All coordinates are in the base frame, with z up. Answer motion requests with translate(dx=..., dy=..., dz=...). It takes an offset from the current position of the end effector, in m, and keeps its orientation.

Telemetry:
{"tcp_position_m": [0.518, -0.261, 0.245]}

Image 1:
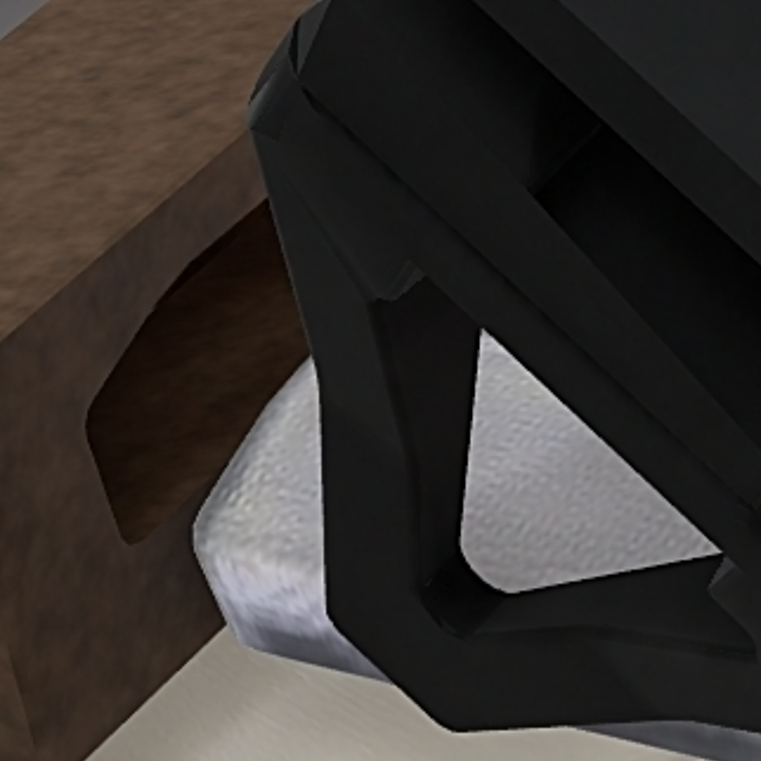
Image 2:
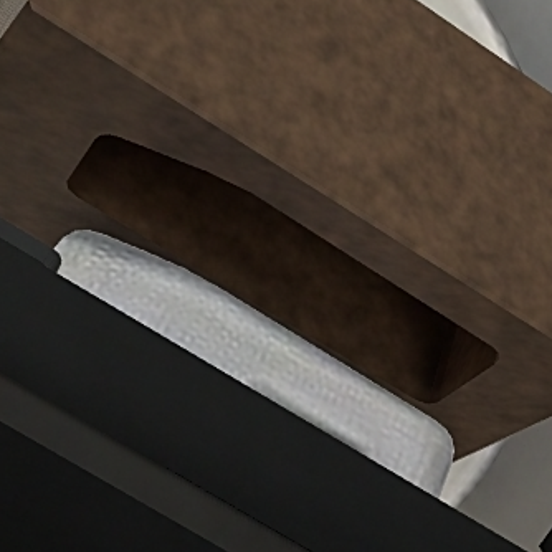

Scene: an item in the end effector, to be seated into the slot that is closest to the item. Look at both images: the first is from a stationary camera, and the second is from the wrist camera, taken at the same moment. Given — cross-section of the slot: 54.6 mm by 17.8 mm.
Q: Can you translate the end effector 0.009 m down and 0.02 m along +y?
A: translate(dx=0.000, dy=0.020, dz=-0.009)
